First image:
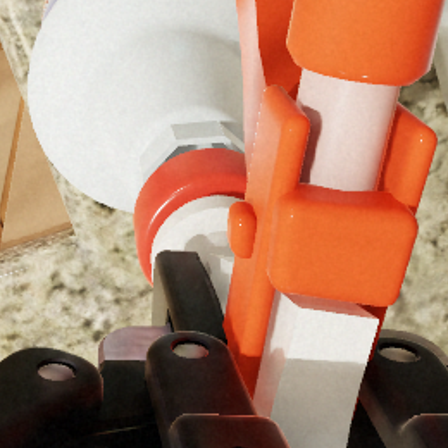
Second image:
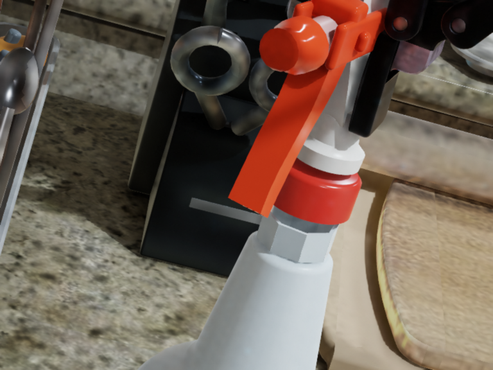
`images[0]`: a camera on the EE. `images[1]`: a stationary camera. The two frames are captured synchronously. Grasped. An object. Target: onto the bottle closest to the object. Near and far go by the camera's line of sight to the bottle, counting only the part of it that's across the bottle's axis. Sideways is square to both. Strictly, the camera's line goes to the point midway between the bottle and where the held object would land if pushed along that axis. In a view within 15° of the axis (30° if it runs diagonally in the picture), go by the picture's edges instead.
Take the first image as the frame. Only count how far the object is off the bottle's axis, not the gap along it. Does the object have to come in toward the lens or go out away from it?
in
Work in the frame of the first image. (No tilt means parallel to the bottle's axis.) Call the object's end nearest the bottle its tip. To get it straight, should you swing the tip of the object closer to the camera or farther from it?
farther
